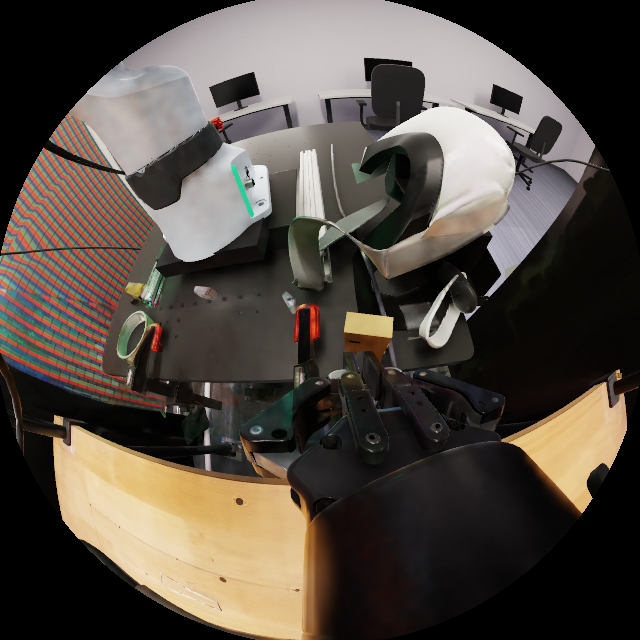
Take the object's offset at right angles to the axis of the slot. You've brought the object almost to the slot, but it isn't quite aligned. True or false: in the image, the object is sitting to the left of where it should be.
False
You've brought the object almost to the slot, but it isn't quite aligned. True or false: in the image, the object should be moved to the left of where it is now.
True
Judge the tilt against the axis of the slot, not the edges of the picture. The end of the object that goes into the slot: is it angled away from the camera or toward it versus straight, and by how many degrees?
Toward the camera, 13°
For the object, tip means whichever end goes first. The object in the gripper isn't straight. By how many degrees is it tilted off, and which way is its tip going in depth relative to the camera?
13°, tip toward the camera
